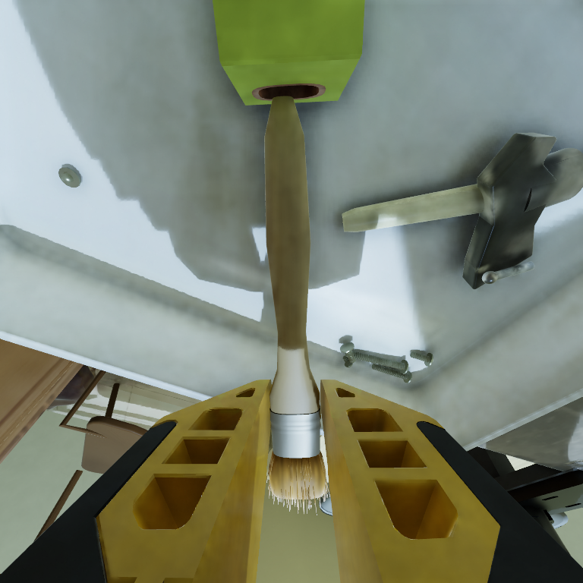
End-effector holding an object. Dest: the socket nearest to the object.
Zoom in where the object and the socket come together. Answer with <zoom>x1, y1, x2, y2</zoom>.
<zoom>160, 20, 360, 220</zoom>
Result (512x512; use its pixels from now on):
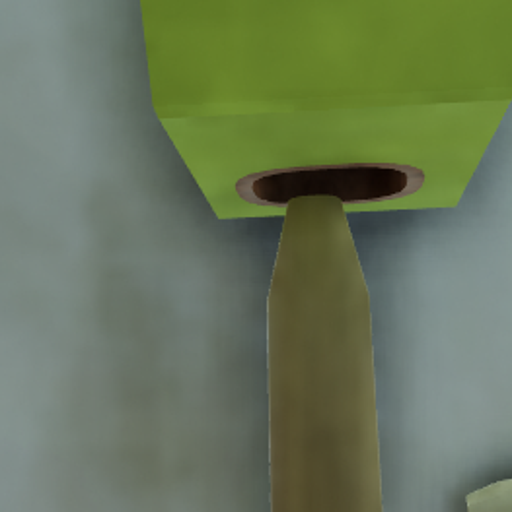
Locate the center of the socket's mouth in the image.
(329, 186)
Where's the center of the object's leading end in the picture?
(314, 204)
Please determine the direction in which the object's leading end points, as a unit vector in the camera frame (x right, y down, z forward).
[-0.04, -0.95, -0.32]
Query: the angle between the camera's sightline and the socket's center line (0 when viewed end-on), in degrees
74
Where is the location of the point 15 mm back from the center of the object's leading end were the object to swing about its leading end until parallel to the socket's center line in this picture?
(322, 381)
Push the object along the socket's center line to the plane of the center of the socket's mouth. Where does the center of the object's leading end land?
(313, 178)
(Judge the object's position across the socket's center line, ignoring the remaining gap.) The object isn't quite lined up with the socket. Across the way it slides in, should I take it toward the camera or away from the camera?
away
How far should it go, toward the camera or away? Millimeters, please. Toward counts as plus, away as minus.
-2.6 mm
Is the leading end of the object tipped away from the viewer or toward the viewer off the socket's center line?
Away
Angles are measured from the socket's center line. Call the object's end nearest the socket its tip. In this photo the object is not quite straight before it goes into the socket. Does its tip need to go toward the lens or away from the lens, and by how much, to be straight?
Toward the lens, 4°
